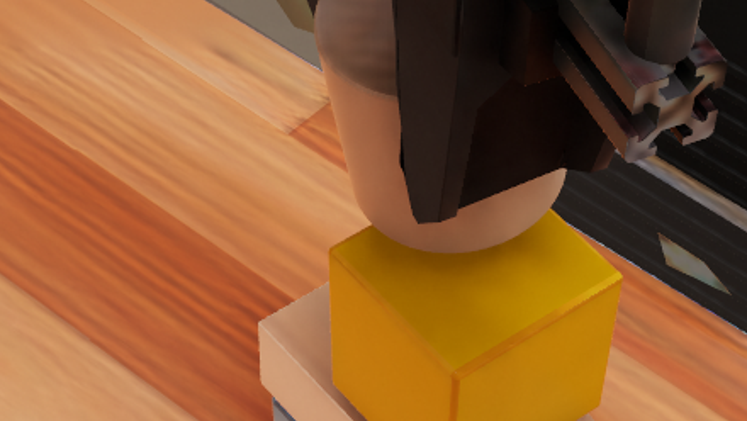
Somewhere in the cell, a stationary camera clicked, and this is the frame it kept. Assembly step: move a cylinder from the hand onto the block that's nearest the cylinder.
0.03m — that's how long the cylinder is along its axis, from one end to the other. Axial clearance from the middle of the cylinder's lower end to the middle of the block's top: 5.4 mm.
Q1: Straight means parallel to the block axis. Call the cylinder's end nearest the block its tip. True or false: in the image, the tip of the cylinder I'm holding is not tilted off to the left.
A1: True
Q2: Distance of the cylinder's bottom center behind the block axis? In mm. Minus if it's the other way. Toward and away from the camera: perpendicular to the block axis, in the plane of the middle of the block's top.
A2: +11.3
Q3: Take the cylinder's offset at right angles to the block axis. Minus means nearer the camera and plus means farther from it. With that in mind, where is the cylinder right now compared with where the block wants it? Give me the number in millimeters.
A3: +11.3 mm
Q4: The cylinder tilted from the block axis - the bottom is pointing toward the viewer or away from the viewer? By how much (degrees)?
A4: away, 5 degrees
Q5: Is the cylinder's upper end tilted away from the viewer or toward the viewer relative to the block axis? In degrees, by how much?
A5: toward, 5 degrees
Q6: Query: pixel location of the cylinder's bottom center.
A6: (459, 169)
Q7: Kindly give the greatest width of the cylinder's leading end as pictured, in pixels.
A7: 217 px
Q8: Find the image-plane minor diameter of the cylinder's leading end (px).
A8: 166 px
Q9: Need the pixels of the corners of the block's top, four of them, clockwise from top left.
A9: (323, 246), (493, 151), (627, 274), (455, 379)
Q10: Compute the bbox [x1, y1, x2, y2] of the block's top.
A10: [323, 151, 627, 379]
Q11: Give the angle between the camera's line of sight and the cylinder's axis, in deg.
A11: 41 degrees
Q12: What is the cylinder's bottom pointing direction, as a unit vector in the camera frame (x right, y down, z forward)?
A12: [0.10, 0.51, 0.85]
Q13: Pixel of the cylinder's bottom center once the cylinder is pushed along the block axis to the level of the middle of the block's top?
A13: (458, 197)
